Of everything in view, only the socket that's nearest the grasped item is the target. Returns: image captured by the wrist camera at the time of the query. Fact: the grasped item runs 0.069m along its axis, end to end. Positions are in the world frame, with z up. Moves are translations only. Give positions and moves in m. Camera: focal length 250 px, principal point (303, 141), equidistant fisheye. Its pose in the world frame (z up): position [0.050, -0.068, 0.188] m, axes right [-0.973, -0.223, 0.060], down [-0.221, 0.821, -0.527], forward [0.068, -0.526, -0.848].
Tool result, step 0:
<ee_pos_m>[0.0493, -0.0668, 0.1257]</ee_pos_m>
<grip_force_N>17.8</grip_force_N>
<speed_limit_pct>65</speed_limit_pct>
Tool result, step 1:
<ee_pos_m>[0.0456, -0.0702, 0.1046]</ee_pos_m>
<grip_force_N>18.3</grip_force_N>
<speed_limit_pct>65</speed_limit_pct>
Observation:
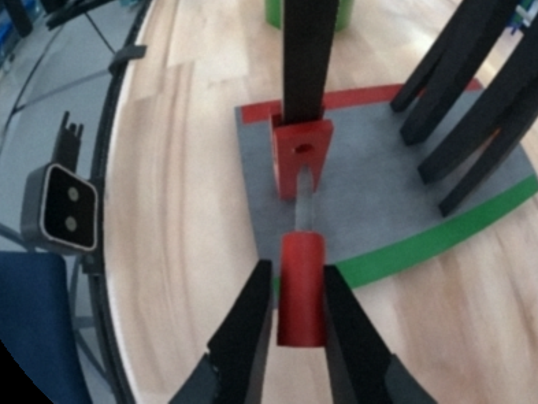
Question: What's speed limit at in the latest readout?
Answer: 65%

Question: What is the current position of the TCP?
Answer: [0.0456, -0.0702, 0.1046]

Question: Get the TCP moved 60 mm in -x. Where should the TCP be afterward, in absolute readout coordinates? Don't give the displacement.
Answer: [-0.0144, -0.0702, 0.1046]

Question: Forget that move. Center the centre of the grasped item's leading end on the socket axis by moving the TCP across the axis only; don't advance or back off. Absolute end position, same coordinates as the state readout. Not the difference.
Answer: [0.0455, -0.0702, 0.1100]
